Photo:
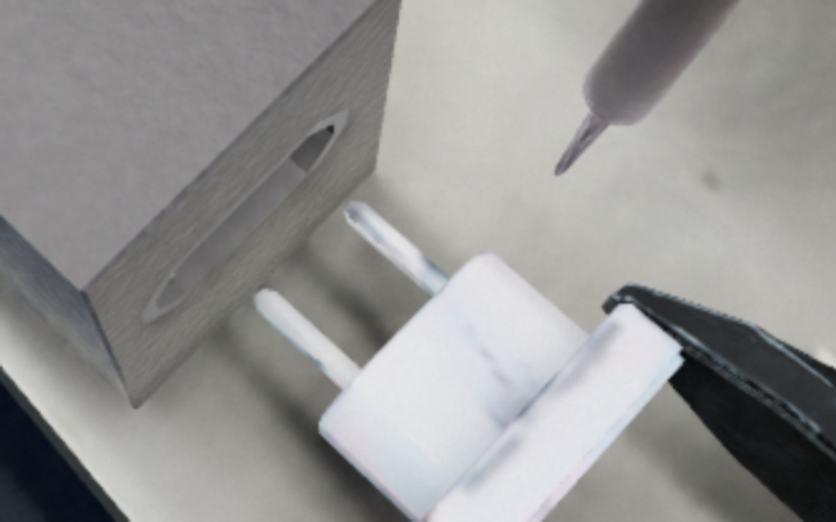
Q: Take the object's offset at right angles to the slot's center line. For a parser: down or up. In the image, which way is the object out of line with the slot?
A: up
